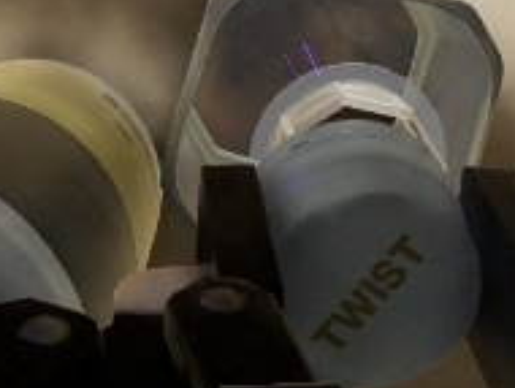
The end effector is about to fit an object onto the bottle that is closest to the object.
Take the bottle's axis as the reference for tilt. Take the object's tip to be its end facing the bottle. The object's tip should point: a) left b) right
b
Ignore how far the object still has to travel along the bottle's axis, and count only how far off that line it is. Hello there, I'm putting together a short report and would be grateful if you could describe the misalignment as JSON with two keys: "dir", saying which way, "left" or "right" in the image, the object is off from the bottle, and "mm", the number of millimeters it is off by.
{"dir": "left", "mm": 2.6}
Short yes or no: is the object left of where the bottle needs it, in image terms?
Yes
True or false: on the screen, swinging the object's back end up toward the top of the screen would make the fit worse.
False
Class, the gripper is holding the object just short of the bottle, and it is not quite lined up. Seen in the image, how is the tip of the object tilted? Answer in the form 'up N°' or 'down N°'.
up 13.0°
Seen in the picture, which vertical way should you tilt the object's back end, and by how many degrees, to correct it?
Up, 13.0°
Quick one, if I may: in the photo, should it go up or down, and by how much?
Up, 4.2 mm
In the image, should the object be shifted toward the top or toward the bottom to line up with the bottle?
Toward the top
